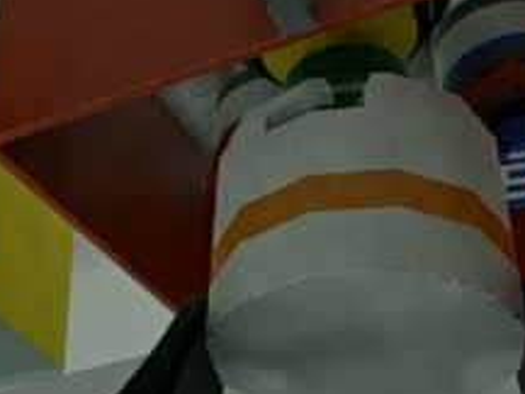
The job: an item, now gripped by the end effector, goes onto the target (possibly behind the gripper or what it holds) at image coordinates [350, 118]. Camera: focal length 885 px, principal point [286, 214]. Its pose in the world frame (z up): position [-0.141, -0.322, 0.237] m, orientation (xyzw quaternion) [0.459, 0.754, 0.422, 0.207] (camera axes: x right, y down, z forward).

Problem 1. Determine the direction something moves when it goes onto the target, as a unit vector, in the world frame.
[0.00, 0.00, -1.00]
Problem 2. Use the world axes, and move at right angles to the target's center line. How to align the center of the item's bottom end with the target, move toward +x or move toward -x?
+x
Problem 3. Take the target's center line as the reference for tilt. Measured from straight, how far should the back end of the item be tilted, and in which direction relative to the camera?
4°, away from the camera
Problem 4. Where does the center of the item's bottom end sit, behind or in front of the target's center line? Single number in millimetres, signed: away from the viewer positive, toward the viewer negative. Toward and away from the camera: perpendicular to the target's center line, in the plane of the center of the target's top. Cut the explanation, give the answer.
-5.1
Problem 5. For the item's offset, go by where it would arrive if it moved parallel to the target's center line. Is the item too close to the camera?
Yes.
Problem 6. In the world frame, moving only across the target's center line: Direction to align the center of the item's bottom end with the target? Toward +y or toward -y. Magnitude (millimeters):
+y, 3.3 mm
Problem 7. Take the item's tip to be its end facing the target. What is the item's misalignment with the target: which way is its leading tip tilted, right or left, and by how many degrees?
Right, 4 degrees
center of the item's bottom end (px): [357, 171]
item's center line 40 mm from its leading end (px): [364, 321]
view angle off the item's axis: 50°
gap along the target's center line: 20.5 mm
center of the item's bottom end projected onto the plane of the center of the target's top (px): [347, 105]
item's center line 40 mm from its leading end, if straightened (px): [380, 326]
